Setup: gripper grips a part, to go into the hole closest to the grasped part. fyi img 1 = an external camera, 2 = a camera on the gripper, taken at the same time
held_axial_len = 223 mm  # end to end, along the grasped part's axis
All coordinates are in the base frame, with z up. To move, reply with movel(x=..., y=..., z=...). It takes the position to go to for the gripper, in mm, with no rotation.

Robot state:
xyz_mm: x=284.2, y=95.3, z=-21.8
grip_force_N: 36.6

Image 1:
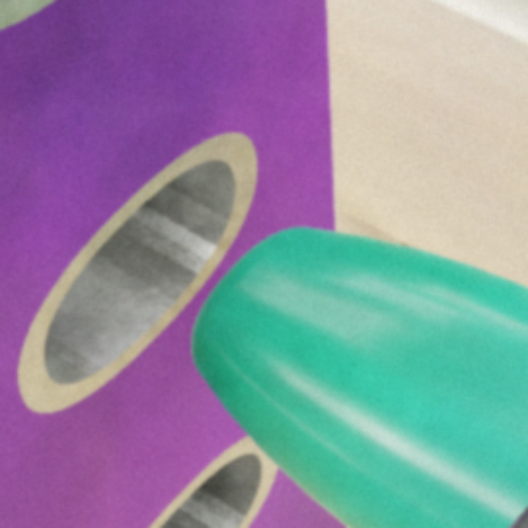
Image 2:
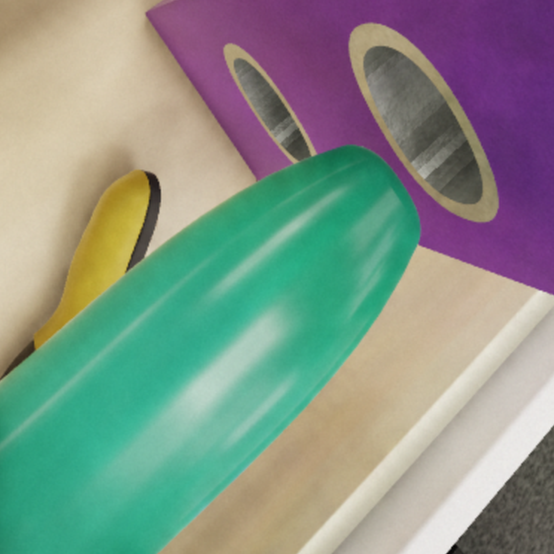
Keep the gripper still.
movel(x=284.2, y=95.3, z=-21.8)
